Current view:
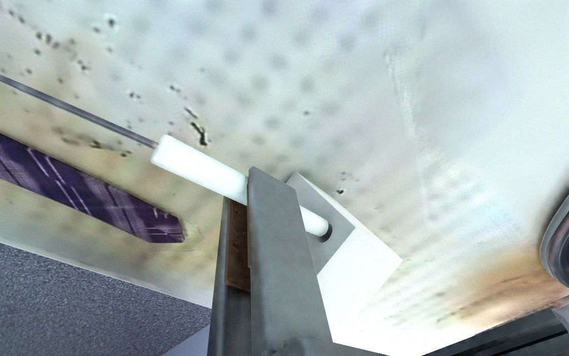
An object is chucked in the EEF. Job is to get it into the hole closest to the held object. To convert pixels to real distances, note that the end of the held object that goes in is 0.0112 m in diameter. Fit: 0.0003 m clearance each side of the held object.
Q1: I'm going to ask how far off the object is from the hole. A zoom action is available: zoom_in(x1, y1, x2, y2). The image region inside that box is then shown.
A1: zoom_in(280, 180, 380, 280)
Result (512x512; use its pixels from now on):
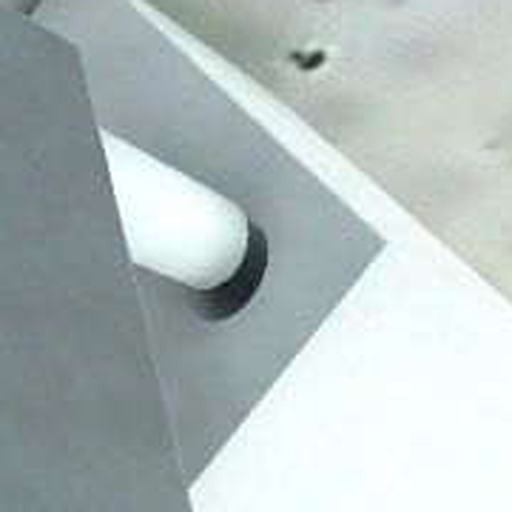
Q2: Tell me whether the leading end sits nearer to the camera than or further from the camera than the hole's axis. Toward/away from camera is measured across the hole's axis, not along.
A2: Further
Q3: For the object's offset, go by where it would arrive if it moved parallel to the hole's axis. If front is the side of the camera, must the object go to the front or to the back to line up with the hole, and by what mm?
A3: To the front, 2 mm.
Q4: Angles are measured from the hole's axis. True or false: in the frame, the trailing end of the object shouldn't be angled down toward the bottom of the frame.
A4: True
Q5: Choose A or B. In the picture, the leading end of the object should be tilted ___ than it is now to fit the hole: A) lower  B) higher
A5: A
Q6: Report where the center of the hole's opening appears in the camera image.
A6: (225, 269)
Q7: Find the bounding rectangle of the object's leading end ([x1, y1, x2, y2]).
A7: [188, 204, 254, 292]
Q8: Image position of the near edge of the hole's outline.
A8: (257, 290)
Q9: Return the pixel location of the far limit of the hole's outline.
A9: (194, 250)
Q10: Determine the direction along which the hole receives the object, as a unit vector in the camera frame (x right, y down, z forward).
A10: [0.72, 0.50, 0.49]
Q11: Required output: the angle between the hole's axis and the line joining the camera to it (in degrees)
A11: 49°
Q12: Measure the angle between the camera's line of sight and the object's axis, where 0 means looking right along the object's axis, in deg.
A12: 49°
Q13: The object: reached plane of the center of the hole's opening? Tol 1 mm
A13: Yes
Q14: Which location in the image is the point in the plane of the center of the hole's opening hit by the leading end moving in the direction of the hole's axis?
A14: (222, 249)
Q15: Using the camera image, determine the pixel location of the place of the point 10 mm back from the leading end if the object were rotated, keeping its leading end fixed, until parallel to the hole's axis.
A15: (158, 208)
